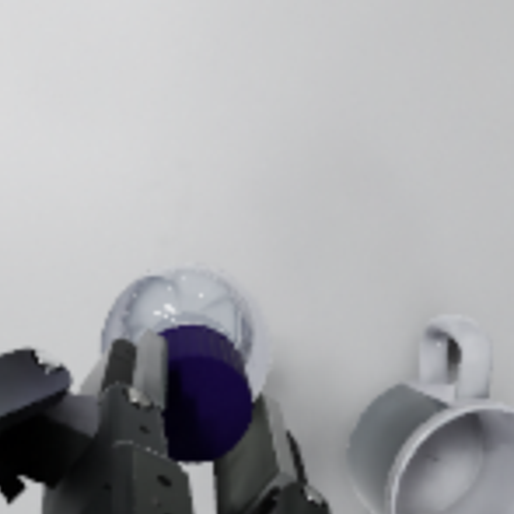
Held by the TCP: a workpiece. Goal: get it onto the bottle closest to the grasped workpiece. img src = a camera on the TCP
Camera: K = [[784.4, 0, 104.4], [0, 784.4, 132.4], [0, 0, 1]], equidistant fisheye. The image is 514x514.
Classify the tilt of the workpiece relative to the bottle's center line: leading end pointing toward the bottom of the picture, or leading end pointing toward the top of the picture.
Up
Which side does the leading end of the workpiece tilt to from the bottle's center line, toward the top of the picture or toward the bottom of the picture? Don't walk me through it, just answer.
Up
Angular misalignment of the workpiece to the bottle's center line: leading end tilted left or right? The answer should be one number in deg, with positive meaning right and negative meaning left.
-2
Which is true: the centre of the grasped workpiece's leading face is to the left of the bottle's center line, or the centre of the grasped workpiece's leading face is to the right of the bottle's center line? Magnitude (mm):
0 mm
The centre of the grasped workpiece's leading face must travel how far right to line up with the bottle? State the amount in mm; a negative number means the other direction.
0
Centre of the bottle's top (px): [187, 361]
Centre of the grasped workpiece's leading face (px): [188, 374]
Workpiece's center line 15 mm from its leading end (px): [191, 396]
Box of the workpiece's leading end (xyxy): [132, 322, 243, 424]
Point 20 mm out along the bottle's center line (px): [188, 369]
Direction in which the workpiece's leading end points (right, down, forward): [0.05, -0.07, 1.00]
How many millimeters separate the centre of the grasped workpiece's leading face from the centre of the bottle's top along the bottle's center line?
Hard to tell when looking along the axis: roughly 24 to 50 mm. A look from the side would settle it.
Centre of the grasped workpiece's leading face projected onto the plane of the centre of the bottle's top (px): [186, 360]
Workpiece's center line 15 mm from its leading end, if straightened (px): [189, 382]
